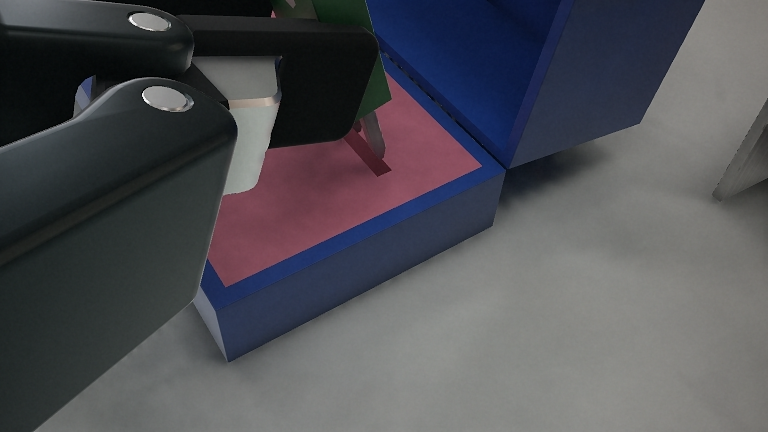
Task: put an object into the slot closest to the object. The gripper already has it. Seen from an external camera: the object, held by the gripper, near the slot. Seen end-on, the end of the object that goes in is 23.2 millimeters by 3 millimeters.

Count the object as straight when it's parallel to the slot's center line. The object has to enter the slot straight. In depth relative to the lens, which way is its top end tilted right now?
Toward the lens
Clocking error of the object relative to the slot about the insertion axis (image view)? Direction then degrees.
CW 2 deg
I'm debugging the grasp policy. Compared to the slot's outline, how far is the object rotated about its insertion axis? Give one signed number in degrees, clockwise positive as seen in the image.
2°
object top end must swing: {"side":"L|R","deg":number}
{"side":"R","deg":14}
